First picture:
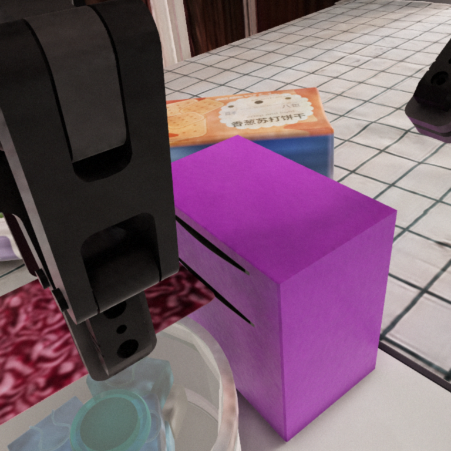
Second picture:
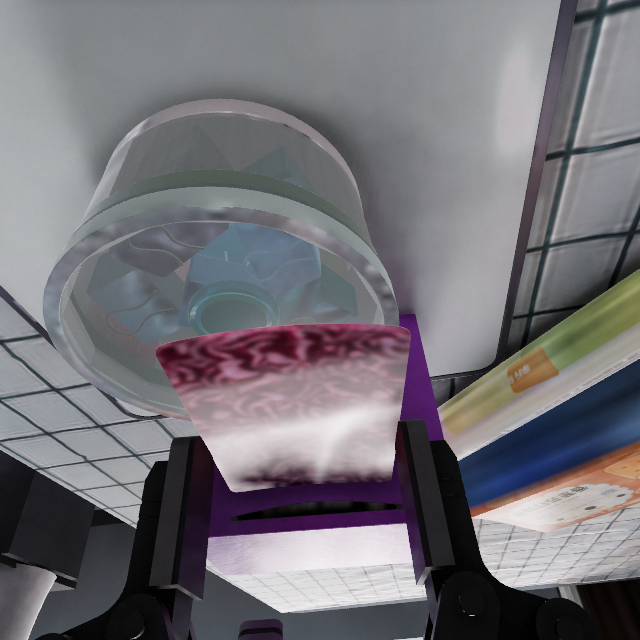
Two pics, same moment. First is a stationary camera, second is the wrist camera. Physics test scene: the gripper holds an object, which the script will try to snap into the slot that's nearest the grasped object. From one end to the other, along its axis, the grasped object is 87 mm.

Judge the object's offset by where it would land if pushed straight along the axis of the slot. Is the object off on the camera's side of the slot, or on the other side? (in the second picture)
the other side
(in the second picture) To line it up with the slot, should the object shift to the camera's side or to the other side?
the camera's side
